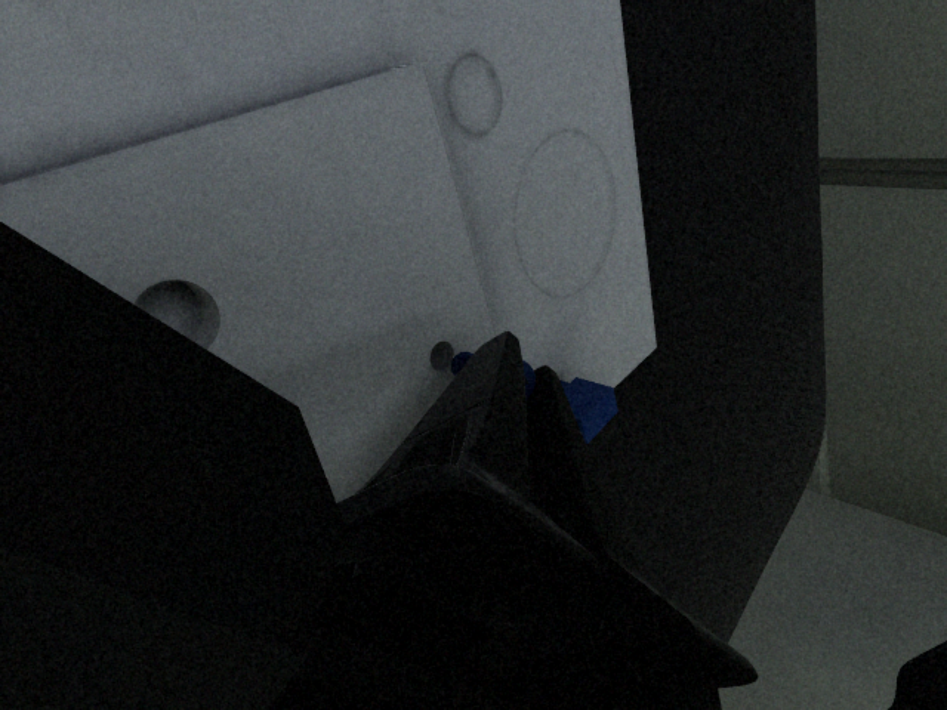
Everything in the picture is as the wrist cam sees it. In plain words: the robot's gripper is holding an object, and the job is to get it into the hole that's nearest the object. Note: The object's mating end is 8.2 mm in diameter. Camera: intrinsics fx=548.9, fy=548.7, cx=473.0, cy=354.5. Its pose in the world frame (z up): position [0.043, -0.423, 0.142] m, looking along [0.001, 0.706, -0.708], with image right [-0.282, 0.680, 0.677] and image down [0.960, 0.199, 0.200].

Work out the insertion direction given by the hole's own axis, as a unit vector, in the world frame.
[0.00, 0.00, -1.00]
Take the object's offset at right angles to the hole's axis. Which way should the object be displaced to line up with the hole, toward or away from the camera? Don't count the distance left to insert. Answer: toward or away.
toward
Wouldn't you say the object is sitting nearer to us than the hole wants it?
No
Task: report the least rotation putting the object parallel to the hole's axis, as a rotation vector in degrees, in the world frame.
[-13, -1, 0]
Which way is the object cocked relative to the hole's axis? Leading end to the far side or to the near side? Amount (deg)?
12° to the far side
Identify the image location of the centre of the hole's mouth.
(442, 356)
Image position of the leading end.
(462, 364)
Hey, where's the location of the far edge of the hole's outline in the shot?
(452, 359)
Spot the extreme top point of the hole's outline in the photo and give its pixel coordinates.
(446, 341)
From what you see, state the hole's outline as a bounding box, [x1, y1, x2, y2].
[430, 341, 453, 370]
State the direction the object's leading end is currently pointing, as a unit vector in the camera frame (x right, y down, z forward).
[-0.51, -0.16, 0.84]
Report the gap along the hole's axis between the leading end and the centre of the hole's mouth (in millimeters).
4.5
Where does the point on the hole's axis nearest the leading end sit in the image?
(452, 359)
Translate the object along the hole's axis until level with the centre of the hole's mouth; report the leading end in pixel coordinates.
(452, 361)
